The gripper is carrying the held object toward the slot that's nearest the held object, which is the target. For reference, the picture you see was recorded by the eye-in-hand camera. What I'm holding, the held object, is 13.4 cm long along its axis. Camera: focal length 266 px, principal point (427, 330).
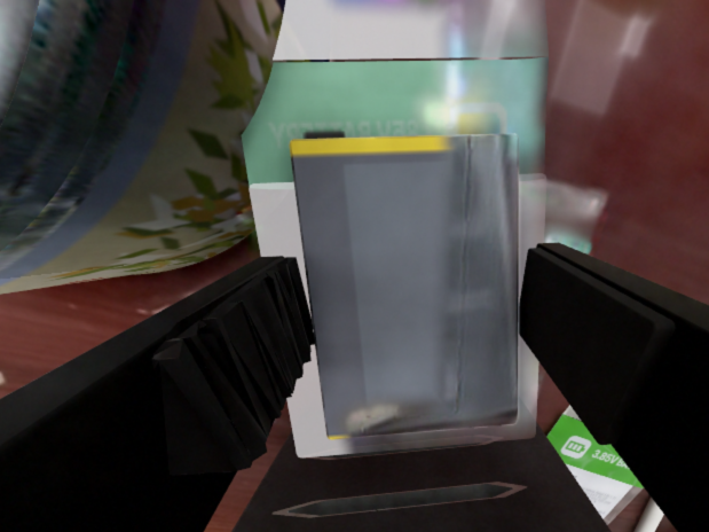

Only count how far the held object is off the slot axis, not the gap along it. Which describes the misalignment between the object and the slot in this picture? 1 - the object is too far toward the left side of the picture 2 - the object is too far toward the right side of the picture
2

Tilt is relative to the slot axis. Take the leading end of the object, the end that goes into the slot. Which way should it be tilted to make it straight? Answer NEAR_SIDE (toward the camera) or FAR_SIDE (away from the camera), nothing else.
FAR_SIDE

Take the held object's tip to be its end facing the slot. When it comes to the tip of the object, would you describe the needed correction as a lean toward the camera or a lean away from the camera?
Away
